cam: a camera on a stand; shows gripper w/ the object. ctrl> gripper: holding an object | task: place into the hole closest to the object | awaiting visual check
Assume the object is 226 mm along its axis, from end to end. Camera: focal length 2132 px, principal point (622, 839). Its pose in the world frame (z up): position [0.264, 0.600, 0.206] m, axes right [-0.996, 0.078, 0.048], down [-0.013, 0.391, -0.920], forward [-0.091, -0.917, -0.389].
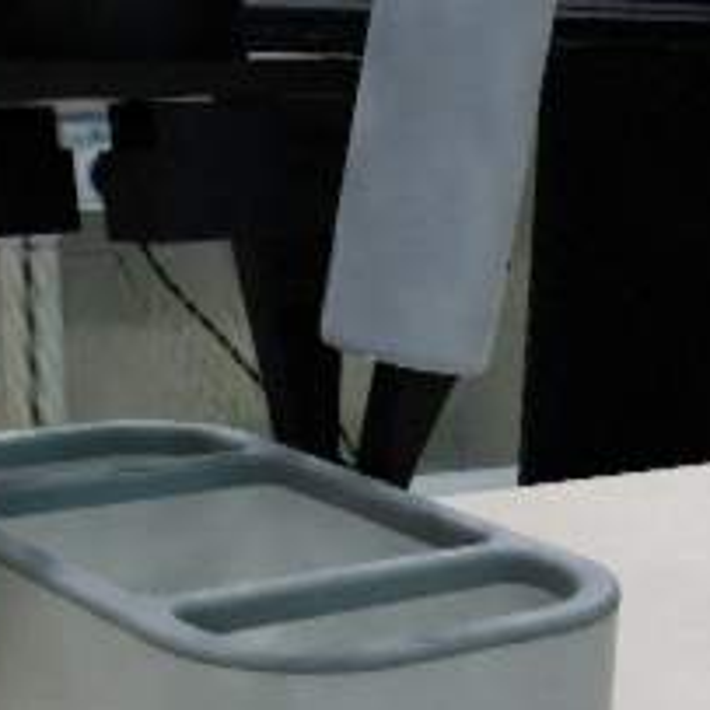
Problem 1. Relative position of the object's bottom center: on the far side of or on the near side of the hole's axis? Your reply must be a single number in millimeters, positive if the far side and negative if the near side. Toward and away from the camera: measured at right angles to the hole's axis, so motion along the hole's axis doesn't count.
0
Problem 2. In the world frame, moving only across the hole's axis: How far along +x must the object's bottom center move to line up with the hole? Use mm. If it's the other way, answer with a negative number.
0
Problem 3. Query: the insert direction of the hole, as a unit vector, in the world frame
[0.00, 0.00, -1.00]
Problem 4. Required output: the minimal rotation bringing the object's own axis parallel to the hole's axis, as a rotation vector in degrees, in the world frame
[-5, 10, 0]
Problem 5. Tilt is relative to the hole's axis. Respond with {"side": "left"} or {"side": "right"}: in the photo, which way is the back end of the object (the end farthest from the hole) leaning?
{"side": "right"}
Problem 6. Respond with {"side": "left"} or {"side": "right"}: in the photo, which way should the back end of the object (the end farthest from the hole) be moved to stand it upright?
{"side": "left"}
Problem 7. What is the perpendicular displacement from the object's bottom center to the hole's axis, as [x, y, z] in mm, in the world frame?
[-0.5, -0.1, 0.0]
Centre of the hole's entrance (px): (404, 597)
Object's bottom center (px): (402, 358)
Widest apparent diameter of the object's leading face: 169 px
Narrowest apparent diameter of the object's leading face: 18 px
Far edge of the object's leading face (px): (401, 349)
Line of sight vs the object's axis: 84 deg
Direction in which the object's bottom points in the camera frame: [-0.21, 0.93, 0.30]
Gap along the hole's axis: 36 mm
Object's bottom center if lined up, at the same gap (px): (406, 358)
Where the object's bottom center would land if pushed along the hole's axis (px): (400, 597)
